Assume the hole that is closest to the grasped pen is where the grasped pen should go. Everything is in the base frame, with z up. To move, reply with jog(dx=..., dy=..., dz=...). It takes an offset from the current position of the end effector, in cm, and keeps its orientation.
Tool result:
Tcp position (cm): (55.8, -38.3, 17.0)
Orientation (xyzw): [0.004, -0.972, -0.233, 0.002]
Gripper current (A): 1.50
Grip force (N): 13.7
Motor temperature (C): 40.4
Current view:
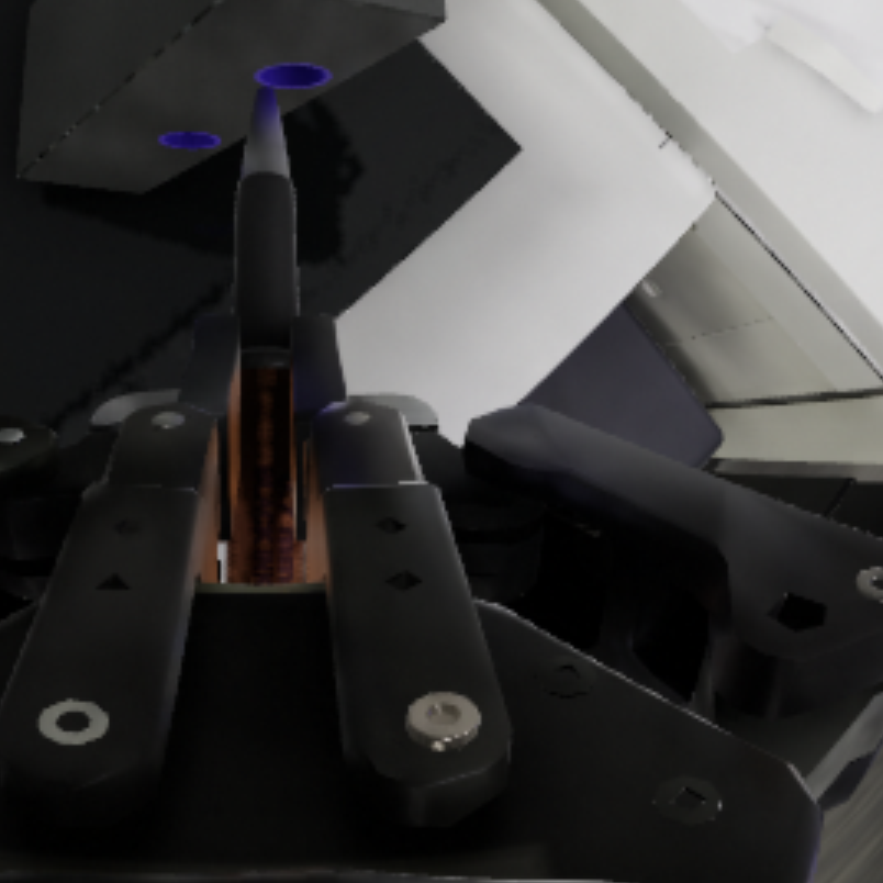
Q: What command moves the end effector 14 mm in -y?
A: jog(dx=0.0, dy=-1.4, dz=0.0)
